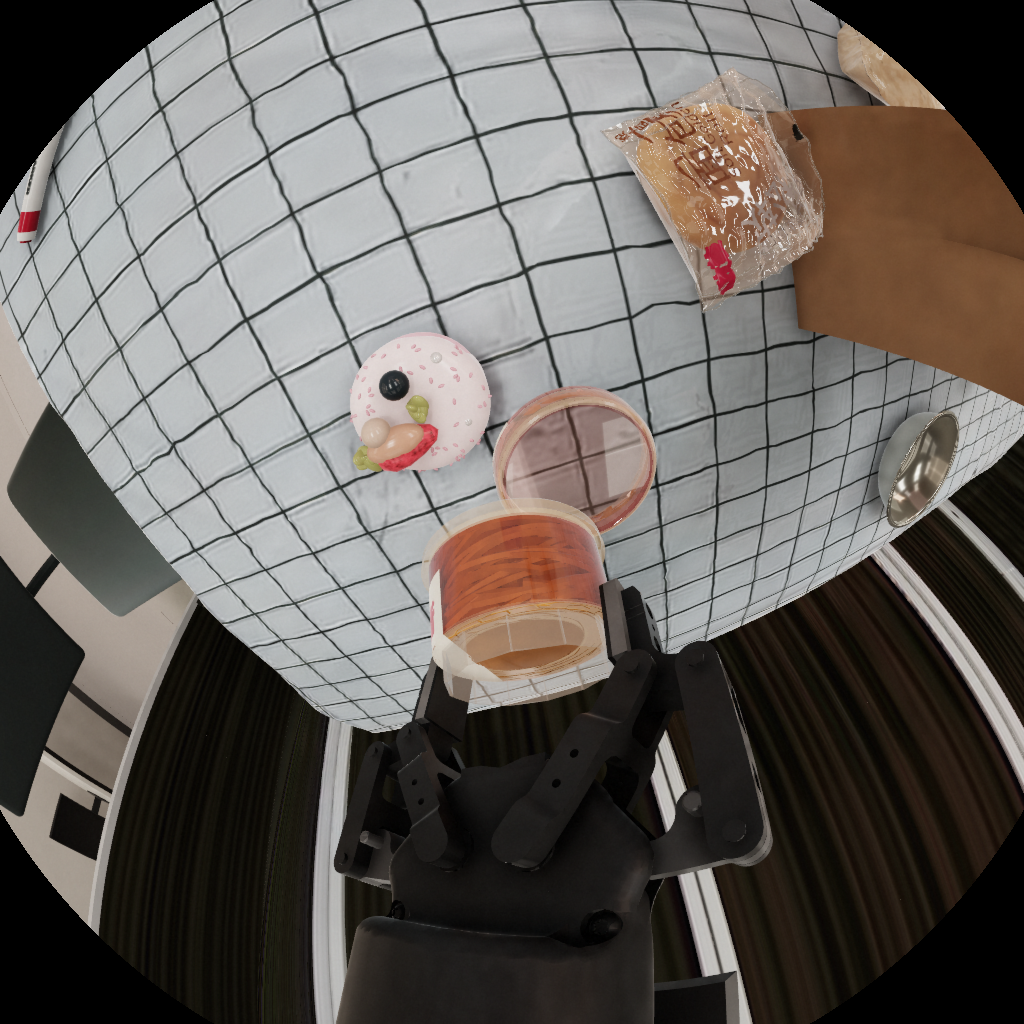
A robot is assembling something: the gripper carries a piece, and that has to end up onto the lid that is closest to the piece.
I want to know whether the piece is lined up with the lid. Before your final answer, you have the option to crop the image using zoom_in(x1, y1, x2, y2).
zoom_in(380, 270, 850, 740)
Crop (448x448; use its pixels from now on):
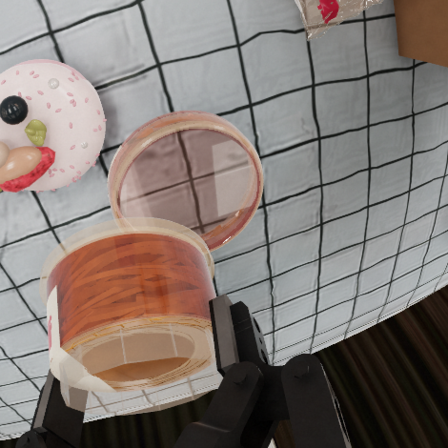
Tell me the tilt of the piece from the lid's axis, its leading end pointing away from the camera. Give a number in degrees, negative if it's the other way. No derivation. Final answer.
-11.4
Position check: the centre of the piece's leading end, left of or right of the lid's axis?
left
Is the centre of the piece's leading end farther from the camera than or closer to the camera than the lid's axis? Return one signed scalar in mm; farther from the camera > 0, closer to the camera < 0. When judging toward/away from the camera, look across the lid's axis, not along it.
25
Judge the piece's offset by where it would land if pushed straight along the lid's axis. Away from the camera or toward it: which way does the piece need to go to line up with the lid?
toward
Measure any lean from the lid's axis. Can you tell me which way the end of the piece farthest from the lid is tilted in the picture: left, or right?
Left
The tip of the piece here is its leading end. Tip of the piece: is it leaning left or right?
Right.
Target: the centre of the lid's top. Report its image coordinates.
(191, 197)
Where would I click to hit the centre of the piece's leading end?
(126, 276)
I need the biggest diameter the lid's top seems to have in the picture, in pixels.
158 px
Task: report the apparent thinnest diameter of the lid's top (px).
131 px
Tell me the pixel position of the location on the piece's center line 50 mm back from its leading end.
(142, 372)
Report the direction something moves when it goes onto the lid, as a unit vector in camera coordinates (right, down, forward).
[-0.12, -0.58, 0.81]
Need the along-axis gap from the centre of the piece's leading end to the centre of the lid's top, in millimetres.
11 mm
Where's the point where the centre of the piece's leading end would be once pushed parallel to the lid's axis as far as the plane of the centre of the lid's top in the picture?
(123, 262)
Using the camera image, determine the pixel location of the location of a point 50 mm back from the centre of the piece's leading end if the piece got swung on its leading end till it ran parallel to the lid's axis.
(141, 360)
